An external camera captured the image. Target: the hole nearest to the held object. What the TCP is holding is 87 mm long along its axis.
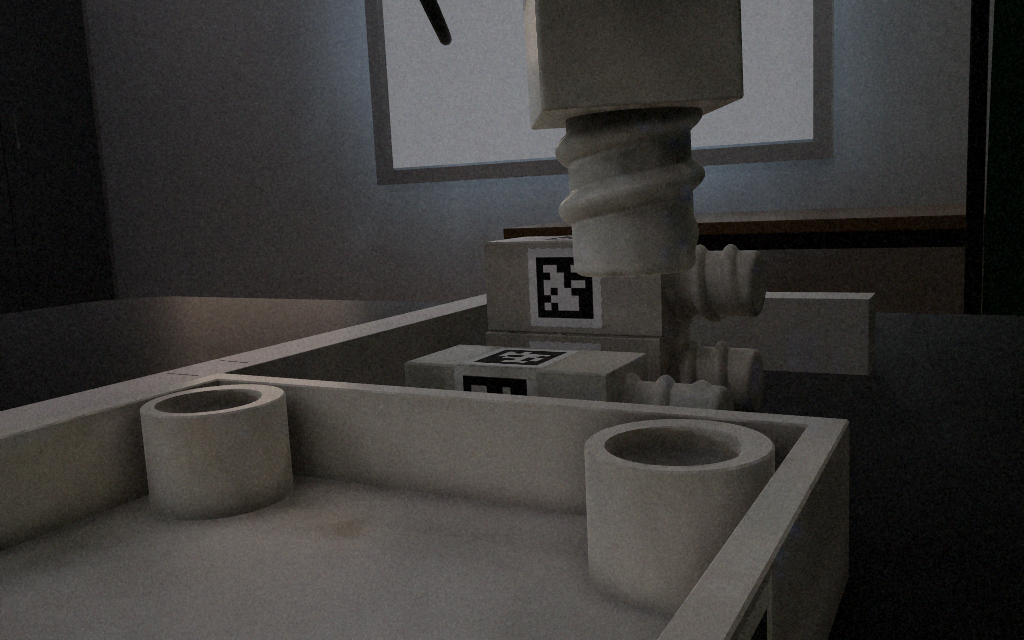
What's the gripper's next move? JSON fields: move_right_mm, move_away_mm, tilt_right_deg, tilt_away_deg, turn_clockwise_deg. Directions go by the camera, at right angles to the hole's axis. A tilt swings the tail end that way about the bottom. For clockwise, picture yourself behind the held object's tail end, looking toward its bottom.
{"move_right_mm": 5.7, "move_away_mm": 1.6, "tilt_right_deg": 1, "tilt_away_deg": -1, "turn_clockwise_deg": 0}
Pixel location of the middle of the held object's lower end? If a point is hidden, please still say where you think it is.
[634, 272]
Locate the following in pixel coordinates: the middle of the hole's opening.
[673, 444]
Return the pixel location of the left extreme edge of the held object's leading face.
[574, 275]
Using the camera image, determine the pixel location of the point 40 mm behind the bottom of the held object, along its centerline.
[622, 25]
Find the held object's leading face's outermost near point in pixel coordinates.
[633, 277]
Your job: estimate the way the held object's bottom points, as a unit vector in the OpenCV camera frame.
[0.07, 0.99, 0.12]
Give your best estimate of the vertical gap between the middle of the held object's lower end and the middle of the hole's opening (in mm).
30 mm
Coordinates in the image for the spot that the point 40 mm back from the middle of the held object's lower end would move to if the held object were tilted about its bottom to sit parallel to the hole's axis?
[627, 24]
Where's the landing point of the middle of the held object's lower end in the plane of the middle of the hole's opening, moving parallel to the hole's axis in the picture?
[639, 446]
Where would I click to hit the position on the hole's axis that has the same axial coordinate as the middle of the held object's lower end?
[669, 270]
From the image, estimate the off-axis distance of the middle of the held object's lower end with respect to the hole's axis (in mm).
6 mm
